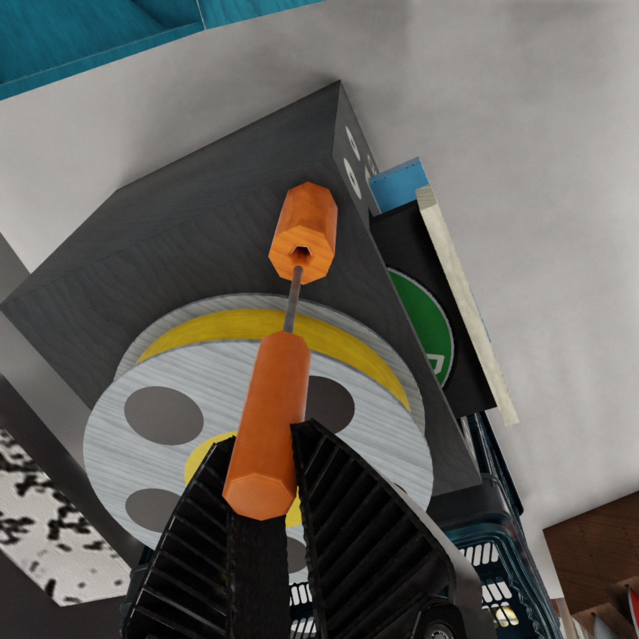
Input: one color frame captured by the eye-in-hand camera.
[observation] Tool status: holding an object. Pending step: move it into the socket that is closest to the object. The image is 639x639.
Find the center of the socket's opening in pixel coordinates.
[301, 255]
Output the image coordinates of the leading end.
[298, 268]
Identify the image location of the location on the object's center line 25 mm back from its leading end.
[292, 306]
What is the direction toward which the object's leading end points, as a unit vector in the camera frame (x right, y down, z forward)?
[0.05, -0.55, 0.83]
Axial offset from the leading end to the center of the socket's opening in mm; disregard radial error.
6.6 mm
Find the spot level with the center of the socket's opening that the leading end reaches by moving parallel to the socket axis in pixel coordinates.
[300, 259]
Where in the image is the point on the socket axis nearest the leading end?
[299, 264]
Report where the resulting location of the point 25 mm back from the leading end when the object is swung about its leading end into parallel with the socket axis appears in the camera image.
[291, 306]
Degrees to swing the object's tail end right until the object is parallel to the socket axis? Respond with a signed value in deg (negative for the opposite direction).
0
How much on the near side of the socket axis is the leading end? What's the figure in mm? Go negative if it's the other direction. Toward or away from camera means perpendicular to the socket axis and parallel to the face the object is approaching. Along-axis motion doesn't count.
-1.5
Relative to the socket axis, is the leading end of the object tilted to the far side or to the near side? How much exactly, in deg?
0°
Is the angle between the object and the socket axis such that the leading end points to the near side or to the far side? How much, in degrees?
0°
